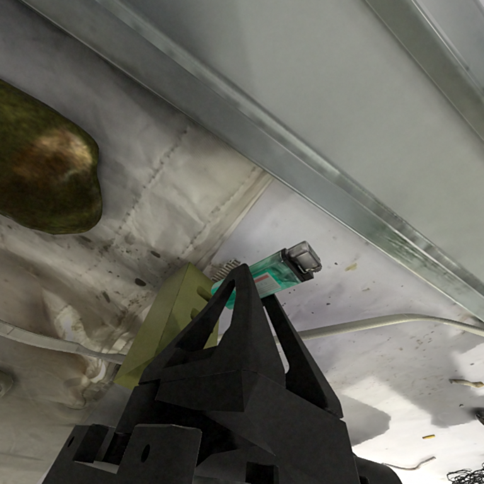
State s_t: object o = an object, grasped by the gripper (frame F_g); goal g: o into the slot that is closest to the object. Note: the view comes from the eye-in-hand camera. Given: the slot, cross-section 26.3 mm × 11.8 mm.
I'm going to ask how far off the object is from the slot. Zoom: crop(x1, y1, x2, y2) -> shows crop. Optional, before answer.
crop(140, 210, 340, 410)
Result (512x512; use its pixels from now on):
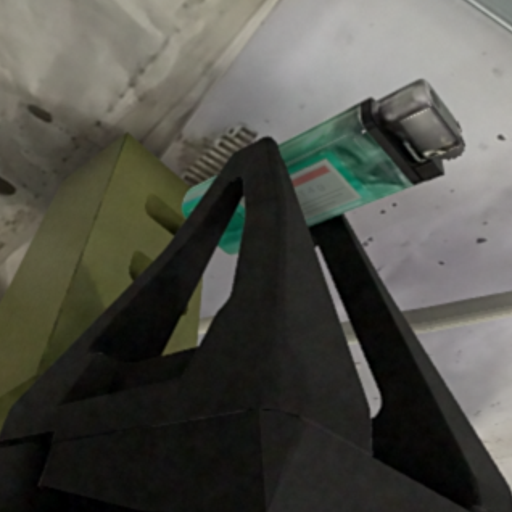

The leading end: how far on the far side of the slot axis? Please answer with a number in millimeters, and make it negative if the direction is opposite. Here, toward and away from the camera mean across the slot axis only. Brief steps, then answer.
Leading end at [210, 223], slot at [160, 282]
Gap along the axis ≈ 26.0 mm
Pushed straight in, it lands at [150, 262]
Its miss has a component of 0.8 px away from the camera
Scale that way ≈ 2.0 px/mm
Offset = 0.8 / 2.0 = 0.4 mm
Answer: 0.4

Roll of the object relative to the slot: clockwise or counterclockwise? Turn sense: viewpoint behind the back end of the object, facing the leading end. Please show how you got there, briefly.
Across its leading end, its midline runs from [182, 198] to [236, 246]
Matched to the slot, that would run from [182, 200] to [236, 244]
So it's rolled about 3° clockwise
Answer: clockwise

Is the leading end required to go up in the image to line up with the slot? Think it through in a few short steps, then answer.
Leading end at [210, 223], slot at [160, 282]
Gap along the axis ≈ 26.0 mm
Pushed straight in, it lands at [150, 262]
Its miss has a component of 23.1 px up in the image
Scale that way ≈ 3.16 px/mm
Offset = 23.1 / 3.16 = 7.3 mm
Answer: no

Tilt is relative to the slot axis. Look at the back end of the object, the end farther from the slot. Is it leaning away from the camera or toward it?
Toward it

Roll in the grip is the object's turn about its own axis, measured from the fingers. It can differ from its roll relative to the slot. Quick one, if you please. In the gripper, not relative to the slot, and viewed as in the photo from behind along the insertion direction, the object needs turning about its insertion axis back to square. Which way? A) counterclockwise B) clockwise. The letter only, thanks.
A

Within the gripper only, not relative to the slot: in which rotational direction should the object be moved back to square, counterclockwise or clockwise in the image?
Counterclockwise

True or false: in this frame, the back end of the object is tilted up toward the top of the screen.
False

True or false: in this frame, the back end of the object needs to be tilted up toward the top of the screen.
True

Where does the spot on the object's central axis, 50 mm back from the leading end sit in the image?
[343, 163]

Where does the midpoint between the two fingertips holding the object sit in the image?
[283, 171]

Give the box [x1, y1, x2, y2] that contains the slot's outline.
[129, 250, 189, 315]

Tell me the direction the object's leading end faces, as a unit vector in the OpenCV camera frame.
[-0.75, 0.45, 0.48]

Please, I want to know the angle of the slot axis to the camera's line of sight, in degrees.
53 deg

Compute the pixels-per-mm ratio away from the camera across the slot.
2.0

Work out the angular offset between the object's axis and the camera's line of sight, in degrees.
49 deg

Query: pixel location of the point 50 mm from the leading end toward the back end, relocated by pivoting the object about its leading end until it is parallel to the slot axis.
[342, 137]
